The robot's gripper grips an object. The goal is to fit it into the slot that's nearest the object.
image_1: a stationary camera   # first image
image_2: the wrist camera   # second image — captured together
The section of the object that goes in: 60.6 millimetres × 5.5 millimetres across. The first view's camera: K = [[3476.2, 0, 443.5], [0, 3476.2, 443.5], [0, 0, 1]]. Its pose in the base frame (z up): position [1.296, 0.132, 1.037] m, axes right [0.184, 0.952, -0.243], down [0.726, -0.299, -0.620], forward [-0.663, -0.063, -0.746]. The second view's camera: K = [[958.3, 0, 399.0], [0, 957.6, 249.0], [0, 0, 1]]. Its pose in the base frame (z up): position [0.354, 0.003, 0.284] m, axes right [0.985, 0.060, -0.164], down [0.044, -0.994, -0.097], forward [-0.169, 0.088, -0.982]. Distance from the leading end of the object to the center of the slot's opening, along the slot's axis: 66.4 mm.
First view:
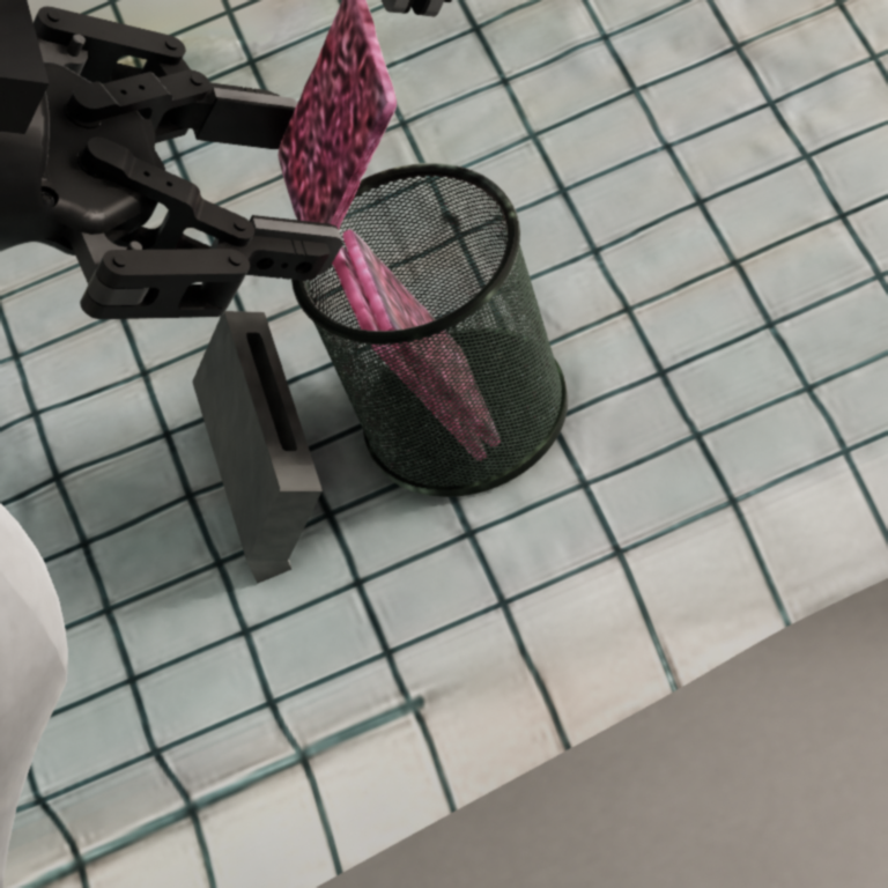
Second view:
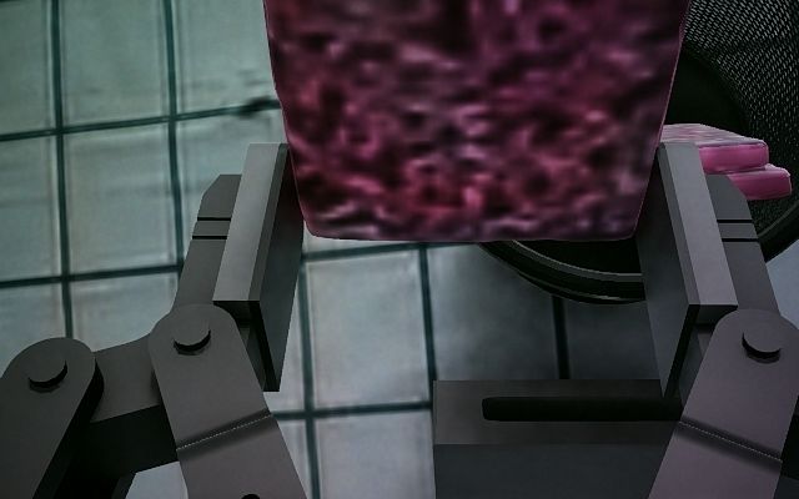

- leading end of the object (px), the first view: (298, 211)
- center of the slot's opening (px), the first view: (271, 391)
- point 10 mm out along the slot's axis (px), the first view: (279, 374)
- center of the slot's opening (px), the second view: (613, 408)
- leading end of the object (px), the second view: (470, 235)
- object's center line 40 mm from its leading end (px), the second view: (472, 65)
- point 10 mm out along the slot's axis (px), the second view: (618, 386)
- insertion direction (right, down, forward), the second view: [0.06, 0.63, 0.77]
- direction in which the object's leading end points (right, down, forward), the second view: [0.05, 0.63, 0.78]
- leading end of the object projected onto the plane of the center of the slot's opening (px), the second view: (470, 415)
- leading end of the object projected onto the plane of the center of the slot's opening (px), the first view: (246, 326)
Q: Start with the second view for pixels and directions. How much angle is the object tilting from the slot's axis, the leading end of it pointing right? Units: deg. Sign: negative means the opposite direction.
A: -1
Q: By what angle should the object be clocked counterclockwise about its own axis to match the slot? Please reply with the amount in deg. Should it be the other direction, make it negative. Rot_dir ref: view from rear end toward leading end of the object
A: 1
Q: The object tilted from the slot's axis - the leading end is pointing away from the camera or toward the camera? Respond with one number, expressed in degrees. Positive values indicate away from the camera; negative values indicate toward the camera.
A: 0
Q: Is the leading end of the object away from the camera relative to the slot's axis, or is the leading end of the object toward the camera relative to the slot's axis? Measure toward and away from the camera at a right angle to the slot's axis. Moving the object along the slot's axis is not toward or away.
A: toward
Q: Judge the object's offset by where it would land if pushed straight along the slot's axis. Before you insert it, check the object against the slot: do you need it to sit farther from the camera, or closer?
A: Farther
